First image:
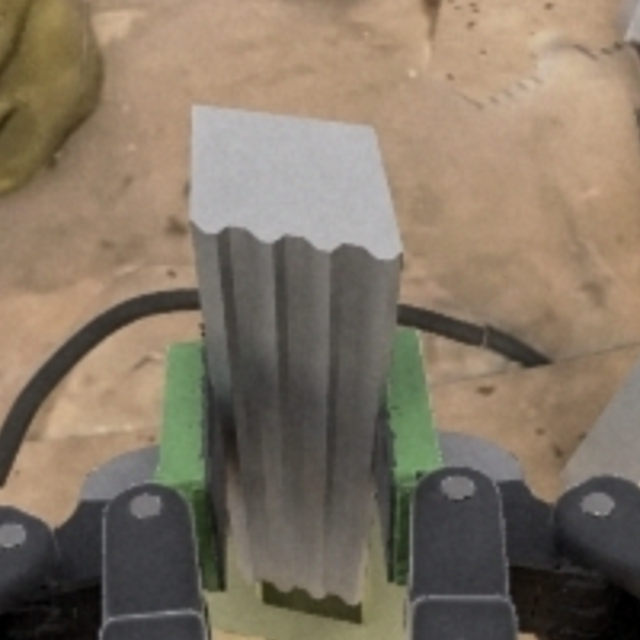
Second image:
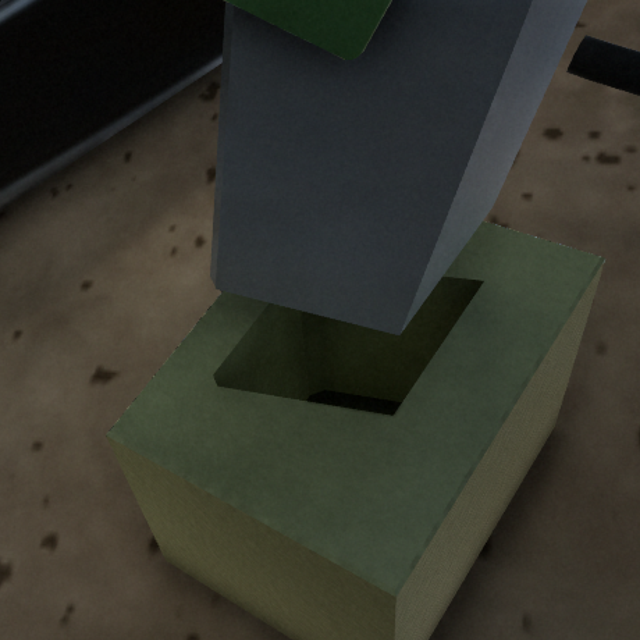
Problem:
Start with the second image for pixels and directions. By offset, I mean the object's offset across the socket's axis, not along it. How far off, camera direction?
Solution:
3.4 mm too far from the camera.
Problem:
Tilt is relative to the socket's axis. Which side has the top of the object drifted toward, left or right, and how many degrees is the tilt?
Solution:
Right, 11°
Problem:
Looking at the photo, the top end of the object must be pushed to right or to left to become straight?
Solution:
left
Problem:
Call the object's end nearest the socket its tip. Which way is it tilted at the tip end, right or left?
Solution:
left
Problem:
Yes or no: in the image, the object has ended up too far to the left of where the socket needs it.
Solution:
No
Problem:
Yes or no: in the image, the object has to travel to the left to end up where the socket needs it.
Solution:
Yes
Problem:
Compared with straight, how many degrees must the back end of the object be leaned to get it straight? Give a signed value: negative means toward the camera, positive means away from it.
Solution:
+4°
